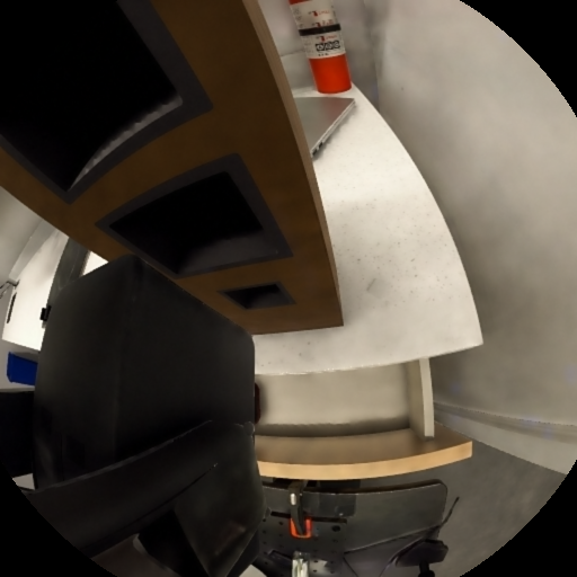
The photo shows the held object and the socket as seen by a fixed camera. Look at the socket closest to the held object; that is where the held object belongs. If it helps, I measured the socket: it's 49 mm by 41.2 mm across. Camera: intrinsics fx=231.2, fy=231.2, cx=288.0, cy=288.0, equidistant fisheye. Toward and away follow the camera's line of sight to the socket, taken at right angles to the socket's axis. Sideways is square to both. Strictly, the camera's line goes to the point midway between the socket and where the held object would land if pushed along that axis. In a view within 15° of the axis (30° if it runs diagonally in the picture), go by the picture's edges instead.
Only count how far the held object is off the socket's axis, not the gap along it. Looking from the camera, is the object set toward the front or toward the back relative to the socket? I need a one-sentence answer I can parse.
It is set toward the front.

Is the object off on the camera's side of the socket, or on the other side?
the camera's side

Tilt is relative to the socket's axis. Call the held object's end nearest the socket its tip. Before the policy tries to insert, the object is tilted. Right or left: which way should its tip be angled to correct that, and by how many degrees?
Left, 3 degrees

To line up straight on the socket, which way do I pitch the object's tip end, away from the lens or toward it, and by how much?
Toward the lens, 3°

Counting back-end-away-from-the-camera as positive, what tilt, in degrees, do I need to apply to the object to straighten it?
3 degrees

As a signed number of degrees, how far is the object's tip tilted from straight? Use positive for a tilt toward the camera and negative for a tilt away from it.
-3°

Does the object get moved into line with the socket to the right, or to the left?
right

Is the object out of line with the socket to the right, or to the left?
left
